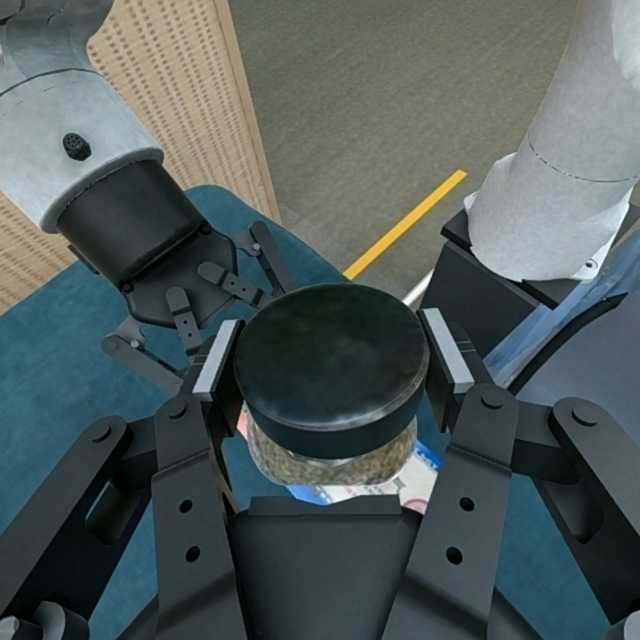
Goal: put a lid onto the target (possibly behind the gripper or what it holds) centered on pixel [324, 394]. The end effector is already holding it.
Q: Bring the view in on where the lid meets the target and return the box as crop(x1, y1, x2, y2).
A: crop(190, 250, 490, 550)
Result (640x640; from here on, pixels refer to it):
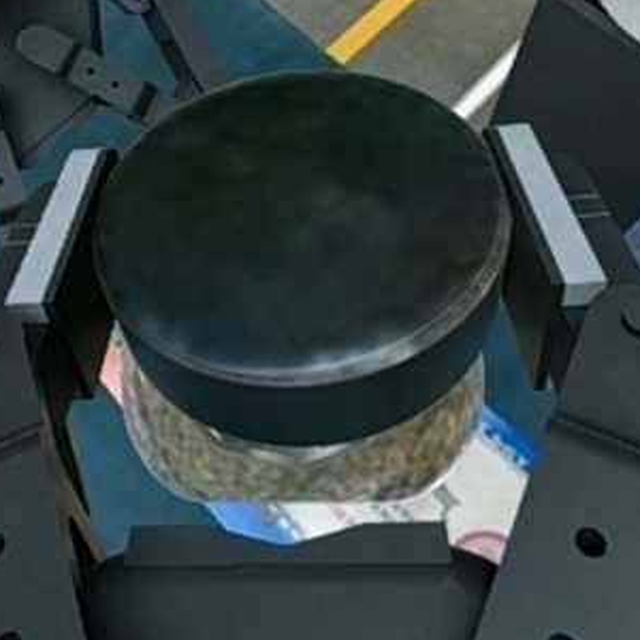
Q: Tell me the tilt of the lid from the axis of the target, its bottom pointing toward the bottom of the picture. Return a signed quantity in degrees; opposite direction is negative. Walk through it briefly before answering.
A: Bottom at [306, 269]
20 mm back along its center line: [295, 191]
If it were straight, that would be at [301, 230]
The difference has a component of 42.4 px toward the top of the picture
At about 6.01 px/mm, that's 42.4 / 6.01 = 7.1 mm
Its back end leans asin(7.1 / 20) = 21° that way, so its bottom points toward the bottom of the picture
So: +21
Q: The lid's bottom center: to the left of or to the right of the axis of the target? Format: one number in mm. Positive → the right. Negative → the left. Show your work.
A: Bottom at [306, 269], target at [287, 308]
Gap along the axis ≈ 22.1 mm
Pushed straight on, it lands at [309, 302]
Its miss has a component of 22.4 px to the right
Scale that way ≈ 4.91 px/mm
Offset = 22.4 / 4.91 = 4.6 mm
So: +4.6
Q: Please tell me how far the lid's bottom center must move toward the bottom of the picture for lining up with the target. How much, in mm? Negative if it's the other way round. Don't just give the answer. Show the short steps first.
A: Bottom at [306, 269], target at [287, 308]
Gap along the axis ≈ 22.1 mm
Pushed straight on, it lands at [309, 302]
Its miss has a component of 6.1 px toward the top of the picture
Scale that way ≈ 4.86 px/mm
Offset = 6.1 / 4.86 = 1.3 mm
So: +1.3
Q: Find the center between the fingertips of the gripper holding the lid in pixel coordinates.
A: [300, 180]
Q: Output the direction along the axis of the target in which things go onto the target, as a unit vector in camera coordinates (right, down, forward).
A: [0.07, 0.45, 0.89]
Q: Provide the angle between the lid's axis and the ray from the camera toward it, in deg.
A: 38°
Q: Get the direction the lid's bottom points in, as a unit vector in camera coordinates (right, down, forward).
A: [0.11, 0.73, 0.67]
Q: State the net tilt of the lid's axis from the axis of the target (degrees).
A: 21°
